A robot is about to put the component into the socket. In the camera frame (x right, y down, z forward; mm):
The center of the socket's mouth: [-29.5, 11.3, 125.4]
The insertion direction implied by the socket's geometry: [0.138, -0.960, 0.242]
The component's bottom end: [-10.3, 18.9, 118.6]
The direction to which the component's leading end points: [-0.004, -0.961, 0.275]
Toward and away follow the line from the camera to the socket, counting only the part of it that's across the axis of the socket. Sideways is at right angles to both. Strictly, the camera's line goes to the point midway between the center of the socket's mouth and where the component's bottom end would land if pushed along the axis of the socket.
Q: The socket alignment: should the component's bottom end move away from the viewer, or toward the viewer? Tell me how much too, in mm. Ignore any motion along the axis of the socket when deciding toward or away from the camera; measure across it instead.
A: Away, 8.2 mm

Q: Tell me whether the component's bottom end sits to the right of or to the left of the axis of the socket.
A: Right

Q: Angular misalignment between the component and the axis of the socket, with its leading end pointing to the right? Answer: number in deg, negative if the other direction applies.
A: -8

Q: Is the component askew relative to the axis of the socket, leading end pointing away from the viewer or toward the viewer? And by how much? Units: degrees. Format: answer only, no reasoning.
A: Away, 3°
